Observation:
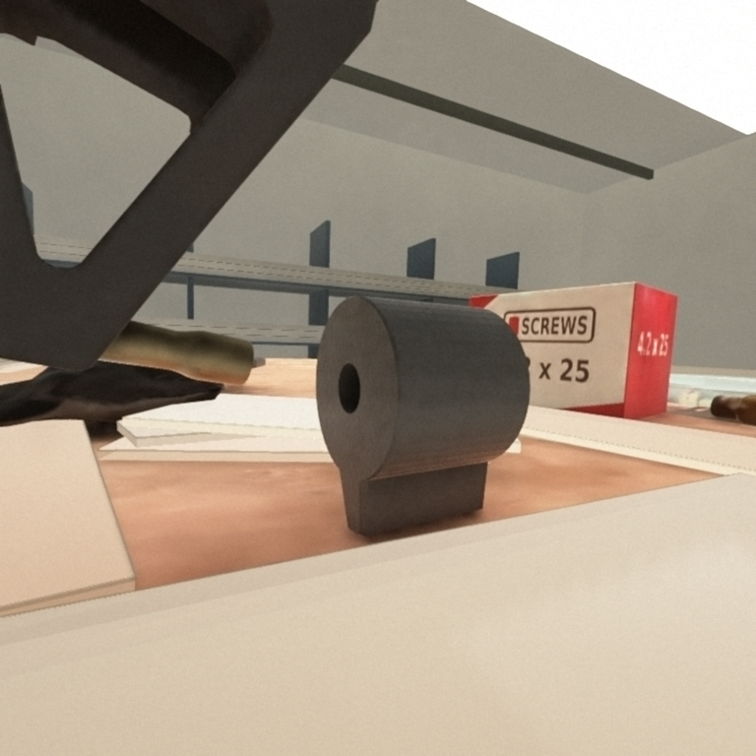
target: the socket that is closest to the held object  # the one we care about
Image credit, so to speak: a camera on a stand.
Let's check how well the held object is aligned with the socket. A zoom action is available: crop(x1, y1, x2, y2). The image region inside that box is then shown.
crop(90, 200, 430, 540)
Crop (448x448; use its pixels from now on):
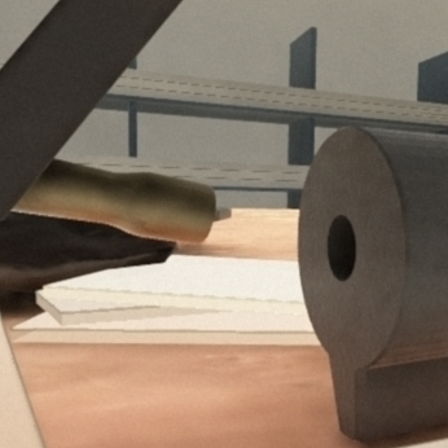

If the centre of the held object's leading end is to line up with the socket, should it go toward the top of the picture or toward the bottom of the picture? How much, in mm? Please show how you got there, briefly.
Leading end at [205, 214], socket at [341, 248]
Gap along the axis ≈ 24.0 mm
Pushed straight in, it lands at [337, 215]
Its miss has a component of 32.7 px toward the top of the picture
Scale that way ≈ 5.4 px/mm
Offset = 32.7 / 5.4 = 6.1 mm
Final answer: 6.1 mm down

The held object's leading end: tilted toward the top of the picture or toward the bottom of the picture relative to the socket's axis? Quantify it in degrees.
10 degrees down

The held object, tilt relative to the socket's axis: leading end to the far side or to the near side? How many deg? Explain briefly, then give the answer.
If it were straight, the held object would be seen about 78° from end-on
It's seen about 70° from end-on
Its tail end leans 78 - 70 = 8° to the near side, so its leading end points to the far side
Final answer: 8 degrees to the far side

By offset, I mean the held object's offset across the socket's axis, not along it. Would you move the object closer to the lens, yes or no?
Yes

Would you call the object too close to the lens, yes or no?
No

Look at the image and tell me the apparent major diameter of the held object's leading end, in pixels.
61

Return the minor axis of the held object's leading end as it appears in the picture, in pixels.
22

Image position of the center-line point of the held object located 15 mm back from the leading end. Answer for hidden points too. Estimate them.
[106, 197]

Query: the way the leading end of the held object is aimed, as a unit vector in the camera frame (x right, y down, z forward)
[0.77, 0.15, 0.62]

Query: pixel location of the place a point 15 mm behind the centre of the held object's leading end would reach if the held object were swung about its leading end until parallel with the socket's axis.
[103, 214]
